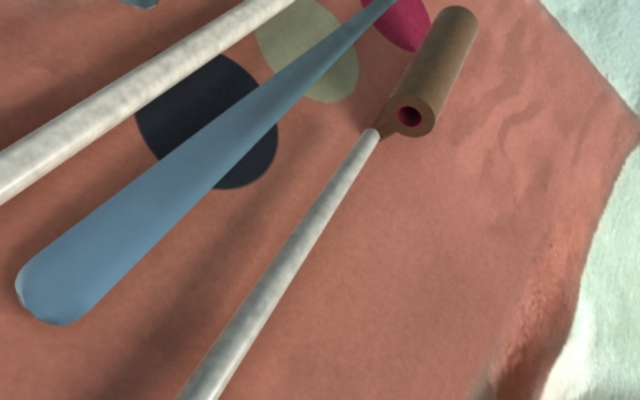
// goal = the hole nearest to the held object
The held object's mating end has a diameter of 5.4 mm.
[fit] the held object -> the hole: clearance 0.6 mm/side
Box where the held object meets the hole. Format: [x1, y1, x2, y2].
[320, 80, 470, 230]
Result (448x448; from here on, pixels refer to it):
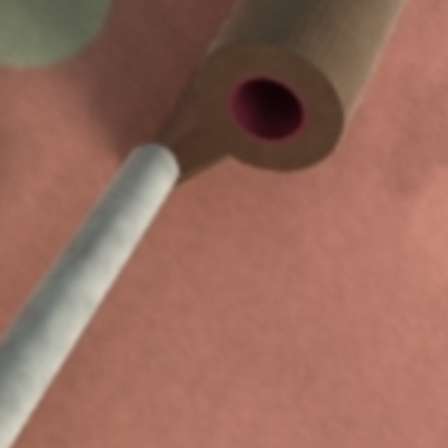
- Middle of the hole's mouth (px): (267, 109)
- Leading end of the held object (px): (158, 160)
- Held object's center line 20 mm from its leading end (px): (61, 304)
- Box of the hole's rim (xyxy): [231, 78, 303, 139]
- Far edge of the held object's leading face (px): (149, 177)
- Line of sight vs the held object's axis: 44°
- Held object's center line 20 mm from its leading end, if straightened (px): (72, 310)
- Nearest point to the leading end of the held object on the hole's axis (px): (240, 161)
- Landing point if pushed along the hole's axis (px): (186, 109)
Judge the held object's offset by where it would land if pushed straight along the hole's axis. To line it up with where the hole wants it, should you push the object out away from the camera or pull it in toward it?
Pull in
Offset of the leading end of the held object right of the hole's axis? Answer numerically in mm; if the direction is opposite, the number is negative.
-6.4
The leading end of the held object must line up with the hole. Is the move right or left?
Right
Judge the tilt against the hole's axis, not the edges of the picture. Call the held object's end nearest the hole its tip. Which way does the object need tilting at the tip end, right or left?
Left
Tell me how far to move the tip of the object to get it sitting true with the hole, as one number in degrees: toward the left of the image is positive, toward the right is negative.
3°
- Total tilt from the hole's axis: 3°
